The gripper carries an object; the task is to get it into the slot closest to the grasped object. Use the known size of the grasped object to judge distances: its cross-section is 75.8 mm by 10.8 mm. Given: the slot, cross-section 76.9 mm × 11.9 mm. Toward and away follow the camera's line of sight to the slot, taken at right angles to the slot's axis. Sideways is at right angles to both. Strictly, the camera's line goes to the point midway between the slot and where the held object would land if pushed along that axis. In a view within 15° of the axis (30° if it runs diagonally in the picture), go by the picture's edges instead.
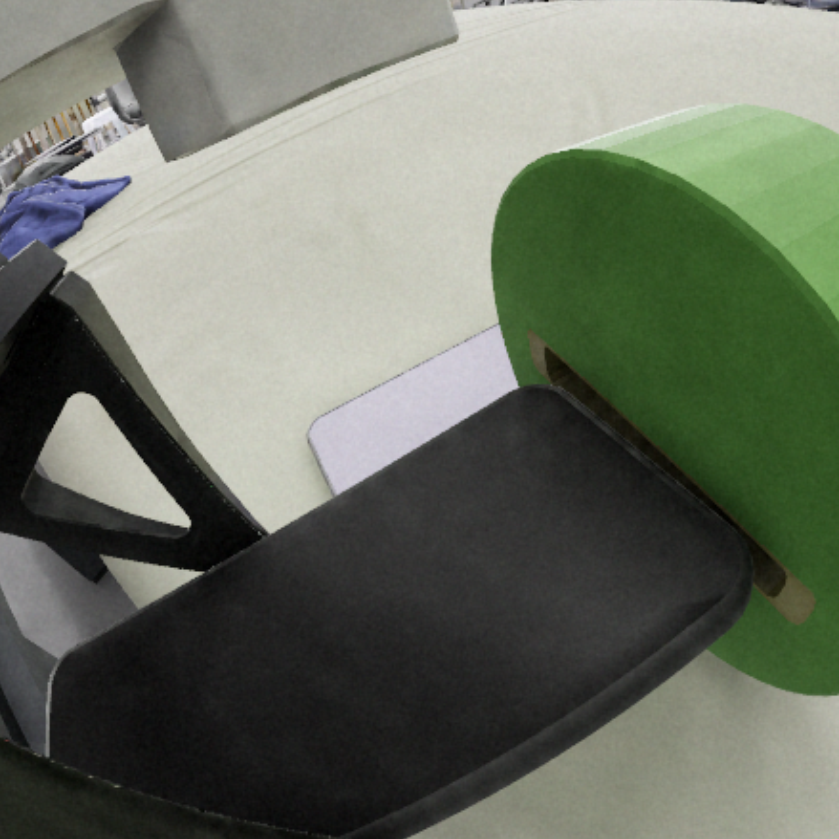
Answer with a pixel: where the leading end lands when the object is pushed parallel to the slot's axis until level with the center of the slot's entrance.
[648, 459]
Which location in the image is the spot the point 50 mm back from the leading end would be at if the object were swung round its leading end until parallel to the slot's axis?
[429, 594]
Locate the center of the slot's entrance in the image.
[648, 459]
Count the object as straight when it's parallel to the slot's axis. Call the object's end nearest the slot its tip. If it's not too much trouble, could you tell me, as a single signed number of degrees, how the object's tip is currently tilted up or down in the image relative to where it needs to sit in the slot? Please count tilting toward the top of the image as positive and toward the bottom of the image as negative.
+2°
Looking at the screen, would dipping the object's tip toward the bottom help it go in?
Yes
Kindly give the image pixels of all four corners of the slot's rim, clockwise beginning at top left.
[542, 342], [790, 575], [773, 602], [547, 378]
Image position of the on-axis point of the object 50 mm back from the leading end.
[434, 601]
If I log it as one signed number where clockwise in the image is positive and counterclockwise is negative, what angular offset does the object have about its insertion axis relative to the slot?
-9°
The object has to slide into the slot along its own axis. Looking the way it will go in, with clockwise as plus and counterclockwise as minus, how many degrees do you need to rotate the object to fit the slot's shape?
+9°
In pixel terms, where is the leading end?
[644, 462]
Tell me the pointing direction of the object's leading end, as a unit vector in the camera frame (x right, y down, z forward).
[0.84, -0.49, 0.23]
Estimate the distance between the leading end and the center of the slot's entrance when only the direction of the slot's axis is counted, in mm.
1 mm
